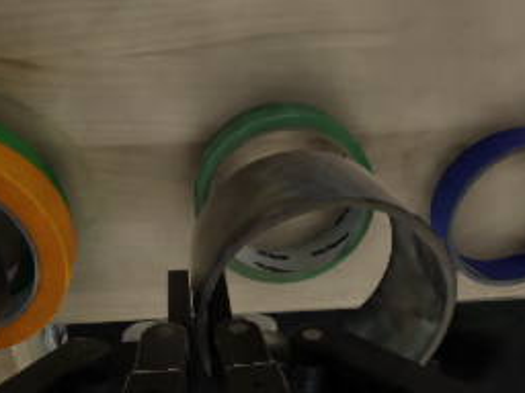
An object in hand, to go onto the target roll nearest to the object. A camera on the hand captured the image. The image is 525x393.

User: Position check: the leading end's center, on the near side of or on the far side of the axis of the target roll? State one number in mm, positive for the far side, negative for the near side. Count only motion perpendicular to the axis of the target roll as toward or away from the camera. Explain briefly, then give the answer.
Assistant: Leading end at (293, 253), target roll at (286, 207)
Gap along the axis ≈ 74.4 mm
Pushed straight on, it lands at (270, 181)
Its miss has a component of 29.1 px to the near side
Scale that way ≈ 1.87 px/mm
Offset = 29.1 / 1.87 = 15.6 mm
Final answer: -15.6

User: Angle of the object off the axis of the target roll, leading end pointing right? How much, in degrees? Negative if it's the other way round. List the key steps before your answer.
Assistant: Leading end at (293, 253)
30 mm back along its center line: (312, 292)
If it were straight, that would be at (307, 296)
The difference has a component of 6.1 px right
At about 3.02 px/mm, that's 6.1 / 3.02 = 2.0 mm
Its rear end leans asin(2.0 / 30) = 4° that way, so its leading end points left
Final answer: -4

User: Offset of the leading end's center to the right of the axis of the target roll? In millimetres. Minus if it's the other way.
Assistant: -3.2

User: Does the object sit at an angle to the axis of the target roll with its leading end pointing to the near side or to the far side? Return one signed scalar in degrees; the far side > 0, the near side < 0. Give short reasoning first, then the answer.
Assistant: If it were straight, the object would be seen about 30° from end-on
It's seen about 29° from end-on
Its rear end leans 30 - 29 = 1° to the near side, so its leading end points to the far side
Final answer: 1
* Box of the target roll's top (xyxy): [194, 114, 374, 284]
